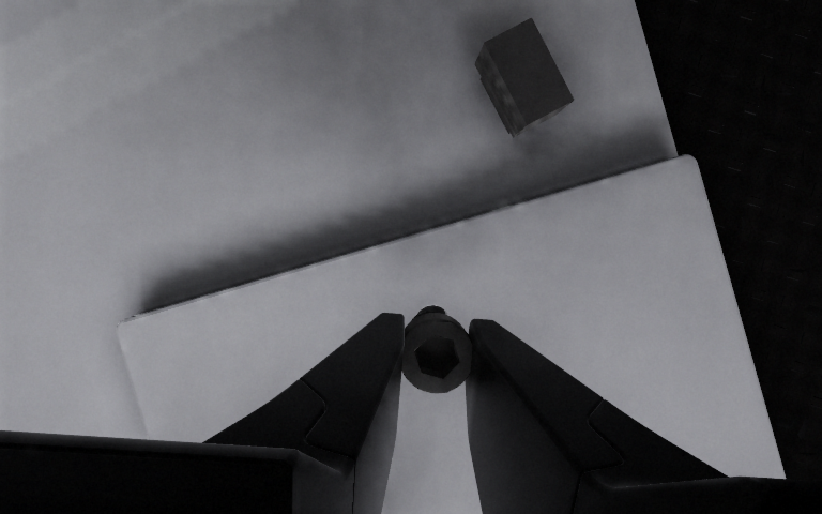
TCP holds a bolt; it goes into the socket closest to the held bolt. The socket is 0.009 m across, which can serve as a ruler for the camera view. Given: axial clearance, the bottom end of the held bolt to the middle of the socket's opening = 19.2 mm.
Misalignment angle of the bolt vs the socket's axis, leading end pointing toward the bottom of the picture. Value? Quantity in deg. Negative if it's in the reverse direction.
-1
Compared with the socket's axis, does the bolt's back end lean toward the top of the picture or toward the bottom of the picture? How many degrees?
down, 1 deg
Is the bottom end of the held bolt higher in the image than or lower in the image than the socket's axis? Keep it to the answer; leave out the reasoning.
higher
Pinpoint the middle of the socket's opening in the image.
(432, 323)
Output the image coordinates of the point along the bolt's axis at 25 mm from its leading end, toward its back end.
(435, 352)
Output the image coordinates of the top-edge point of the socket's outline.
(432, 305)
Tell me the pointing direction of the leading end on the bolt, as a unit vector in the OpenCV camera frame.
[-0.03, -0.04, 1.00]
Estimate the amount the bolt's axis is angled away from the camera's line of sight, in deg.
10 deg
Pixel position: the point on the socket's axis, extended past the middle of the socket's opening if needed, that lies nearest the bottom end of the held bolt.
(438, 335)
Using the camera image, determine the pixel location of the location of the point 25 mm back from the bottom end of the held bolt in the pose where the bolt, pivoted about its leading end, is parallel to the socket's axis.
(436, 349)
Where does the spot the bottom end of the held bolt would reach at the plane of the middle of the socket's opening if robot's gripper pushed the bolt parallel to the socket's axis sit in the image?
(423, 319)
